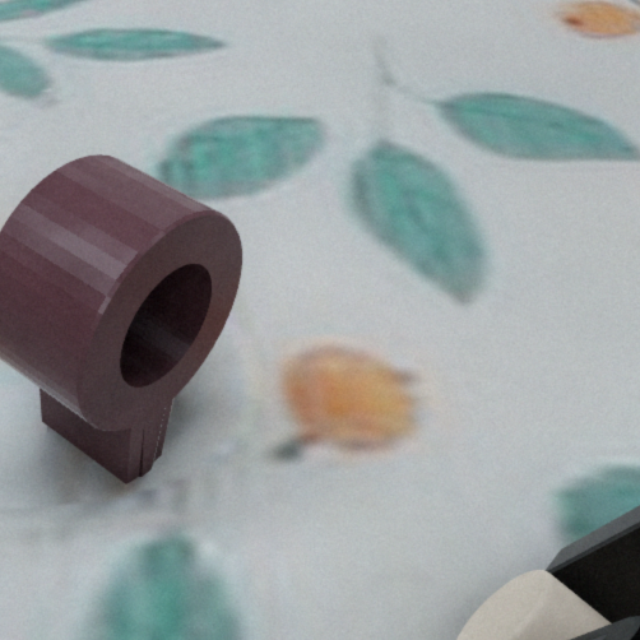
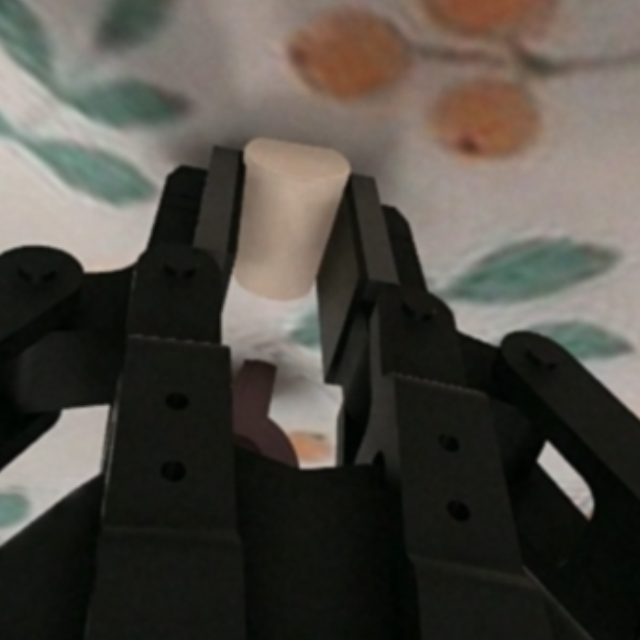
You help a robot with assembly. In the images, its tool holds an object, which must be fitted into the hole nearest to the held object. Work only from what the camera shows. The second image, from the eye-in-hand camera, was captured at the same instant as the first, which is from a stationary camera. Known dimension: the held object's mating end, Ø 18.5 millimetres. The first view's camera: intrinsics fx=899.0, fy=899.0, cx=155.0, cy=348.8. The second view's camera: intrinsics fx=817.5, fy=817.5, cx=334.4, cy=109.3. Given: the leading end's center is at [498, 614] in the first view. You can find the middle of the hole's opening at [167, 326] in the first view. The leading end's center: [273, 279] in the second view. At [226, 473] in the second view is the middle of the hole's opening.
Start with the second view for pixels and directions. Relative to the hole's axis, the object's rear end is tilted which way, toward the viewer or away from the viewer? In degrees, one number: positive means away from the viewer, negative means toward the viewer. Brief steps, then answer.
Leading end at [273, 279]
20 mm back along its center line: [291, 188]
If it were straight, that would be at [290, 212]
The difference has a component of 29.2 px away from the viewer
At about 3.94 px/mm, that's 29.2 / 3.94 = 7.4 mm
Its rear end leans asin(7.4 / 20) = 22° that way, so its leading end points toward the viewer
Answer: 22
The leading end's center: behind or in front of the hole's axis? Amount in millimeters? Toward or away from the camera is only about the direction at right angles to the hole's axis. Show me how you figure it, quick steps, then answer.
The second view: leading end at [273, 279], hole at [226, 473]
The first view: leading end at [498, 614], hole at [167, 326]
Let g be the gap along the axis, d the offset away from the second view's camera, and s the offset to the right in the second view
s ≈ -1.1 mm
In the second view it looks 35.6 mm out along the axis: 0.43 g + 0.9 d + 0.01 s = 35.6
In the first view it looks 53.4 mm out along the axis: 0.89 g + 0.33 d - 0.31 s = 53.4
Solving: g = 54.6 mm, d = 13.5 mm
Answer: 13.5 mm behind
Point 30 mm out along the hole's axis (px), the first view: [349, 439]
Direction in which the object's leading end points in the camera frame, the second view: [-0.20, 0.93, 0.31]
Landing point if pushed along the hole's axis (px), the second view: [236, 417]
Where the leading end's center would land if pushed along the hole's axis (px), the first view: [164, 391]
